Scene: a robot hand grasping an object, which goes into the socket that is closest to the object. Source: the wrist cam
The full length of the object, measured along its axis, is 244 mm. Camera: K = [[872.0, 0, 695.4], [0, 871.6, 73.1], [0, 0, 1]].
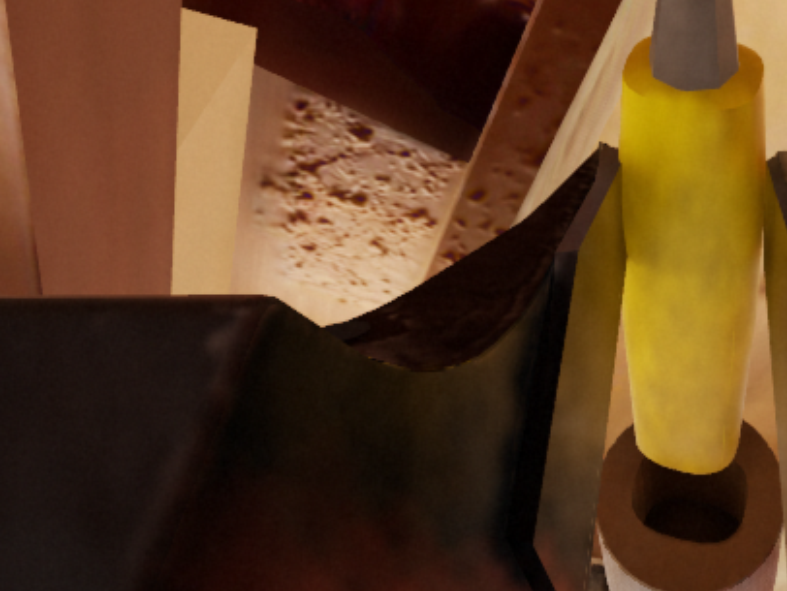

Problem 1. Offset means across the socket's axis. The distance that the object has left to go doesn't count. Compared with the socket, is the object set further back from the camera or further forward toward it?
Further back
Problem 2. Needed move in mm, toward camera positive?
6.3 mm
